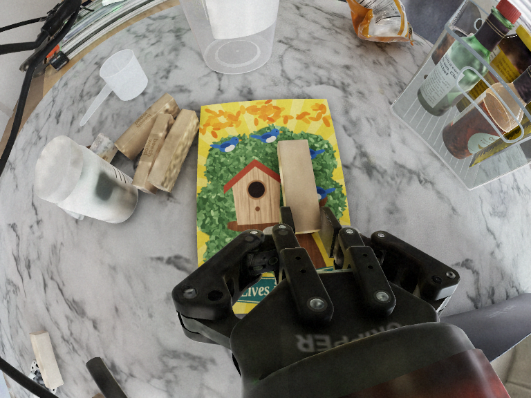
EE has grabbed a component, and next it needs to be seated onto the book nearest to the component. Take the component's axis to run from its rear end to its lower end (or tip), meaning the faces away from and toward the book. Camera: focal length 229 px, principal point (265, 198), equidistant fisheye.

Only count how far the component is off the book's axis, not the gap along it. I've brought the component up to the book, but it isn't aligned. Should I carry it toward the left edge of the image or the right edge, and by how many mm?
The left edge, 18 mm
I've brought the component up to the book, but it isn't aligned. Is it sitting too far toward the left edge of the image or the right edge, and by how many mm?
The right edge, 18 mm
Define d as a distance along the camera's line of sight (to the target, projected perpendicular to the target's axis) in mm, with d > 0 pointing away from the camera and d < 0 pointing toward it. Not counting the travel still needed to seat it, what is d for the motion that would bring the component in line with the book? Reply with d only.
-8
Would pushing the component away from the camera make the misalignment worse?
Yes
